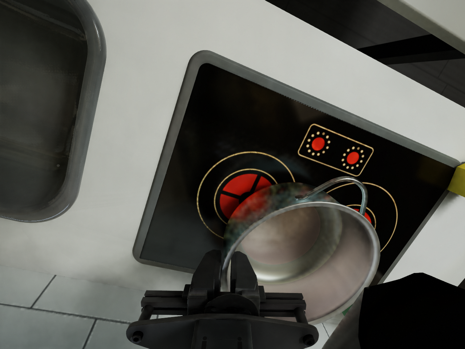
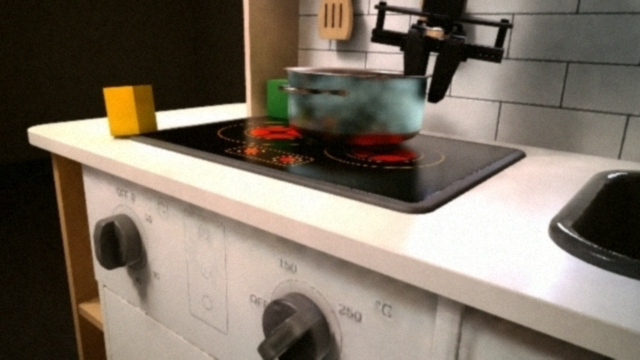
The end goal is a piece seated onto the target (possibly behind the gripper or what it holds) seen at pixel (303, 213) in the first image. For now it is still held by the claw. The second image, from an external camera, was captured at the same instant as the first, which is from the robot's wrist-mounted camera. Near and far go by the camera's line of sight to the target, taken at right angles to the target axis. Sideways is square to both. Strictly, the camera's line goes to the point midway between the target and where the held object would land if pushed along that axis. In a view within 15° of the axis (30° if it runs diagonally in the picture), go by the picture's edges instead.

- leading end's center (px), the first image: [280, 231]
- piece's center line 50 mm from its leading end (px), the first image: [301, 271]
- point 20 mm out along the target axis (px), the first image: [312, 225]
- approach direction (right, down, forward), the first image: [-0.13, -0.36, 0.92]
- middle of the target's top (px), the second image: [323, 142]
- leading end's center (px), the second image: [353, 134]
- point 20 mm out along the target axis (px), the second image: [323, 118]
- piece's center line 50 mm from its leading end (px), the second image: [357, 74]
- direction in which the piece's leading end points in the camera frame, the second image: [-0.04, 0.96, 0.27]
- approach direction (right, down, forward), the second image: [-0.03, 0.96, 0.28]
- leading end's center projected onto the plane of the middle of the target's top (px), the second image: [353, 141]
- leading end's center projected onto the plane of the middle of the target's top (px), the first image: [279, 228]
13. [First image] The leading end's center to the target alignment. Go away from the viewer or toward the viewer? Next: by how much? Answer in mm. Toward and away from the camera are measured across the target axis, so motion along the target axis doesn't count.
0 mm
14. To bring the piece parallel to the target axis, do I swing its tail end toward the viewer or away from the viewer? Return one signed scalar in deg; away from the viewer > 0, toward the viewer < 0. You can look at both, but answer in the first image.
-1
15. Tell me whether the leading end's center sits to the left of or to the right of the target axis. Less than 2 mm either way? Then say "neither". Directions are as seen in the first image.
left
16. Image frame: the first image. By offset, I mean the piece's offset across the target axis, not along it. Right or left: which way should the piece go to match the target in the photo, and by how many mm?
Right, 27 mm
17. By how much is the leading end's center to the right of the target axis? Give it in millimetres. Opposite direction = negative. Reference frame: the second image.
26
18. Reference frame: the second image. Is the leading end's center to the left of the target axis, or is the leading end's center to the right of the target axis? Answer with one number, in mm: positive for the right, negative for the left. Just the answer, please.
26
